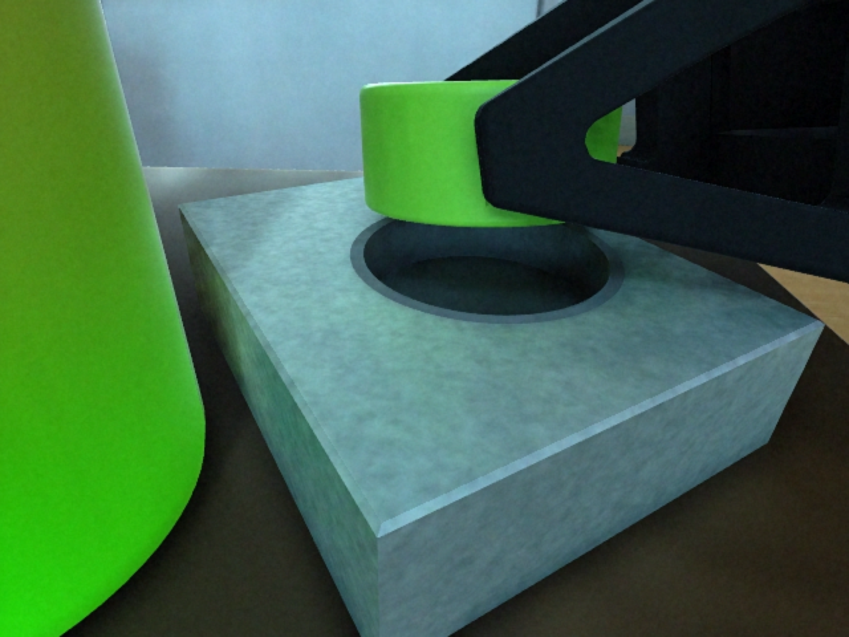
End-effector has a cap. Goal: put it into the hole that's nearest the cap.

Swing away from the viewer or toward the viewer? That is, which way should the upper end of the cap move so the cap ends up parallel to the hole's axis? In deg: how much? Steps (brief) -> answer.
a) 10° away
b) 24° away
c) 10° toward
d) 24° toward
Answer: If it were straight, the cap would be seen about 70° from end-on
It's seen about 80° from end-on
Its upper end leans 80 - 70 = 10° away from the viewer, so its lower end points toward the viewer
=> c
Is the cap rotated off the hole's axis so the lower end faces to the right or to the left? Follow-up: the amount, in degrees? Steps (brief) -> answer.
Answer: Lower end at x=485, y=201
20 mm back along its center line: x=488, y=94
If it were straight, that would be at x=495, y=96
The difference has a component of 6.9 px to the left
At about 5.44 px/mm, that's 6.9 / 5.44 = 1.3 mm
Its upper end leans asin(1.3 / 20) = 4° that way, so its lower end points to the right
=> Right, 4°
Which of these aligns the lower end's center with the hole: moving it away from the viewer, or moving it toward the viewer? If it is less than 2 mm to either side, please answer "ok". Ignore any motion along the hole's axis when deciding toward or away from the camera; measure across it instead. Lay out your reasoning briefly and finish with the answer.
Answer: Lower end at x=485, y=201, hole at x=485, y=251
Gap along the axis ≈ 9.2 mm
Pushed straight in, it lands at x=481, y=243
Its miss has a component of 8.1 px away from the viewer
Scale that way ≈ 2.0 px/mm
Offset = 8.1 / 2.0 = 4.0 mm
=> Toward
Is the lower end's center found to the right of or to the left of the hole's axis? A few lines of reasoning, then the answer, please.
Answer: Lower end at x=485, y=201, hole at x=485, y=251
Gap along the axis ≈ 9.2 mm
Pushed straight in, it lands at x=481, y=243
Its miss has a component of 4.3 px to the left
Scale that way ≈ 4.86 px/mm
Offset = 4.3 / 4.86 = 0.9 mm
=> Left
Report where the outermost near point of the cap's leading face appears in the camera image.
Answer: x=480, y=228
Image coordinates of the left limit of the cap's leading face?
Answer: x=367, y=200
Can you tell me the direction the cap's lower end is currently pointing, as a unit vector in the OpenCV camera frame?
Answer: [0.01, 0.93, 0.38]
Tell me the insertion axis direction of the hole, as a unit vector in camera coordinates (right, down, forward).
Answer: [-0.03, 0.85, 0.53]
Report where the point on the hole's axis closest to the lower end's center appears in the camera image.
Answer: x=489, y=209
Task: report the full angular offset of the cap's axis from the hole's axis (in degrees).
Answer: 10°
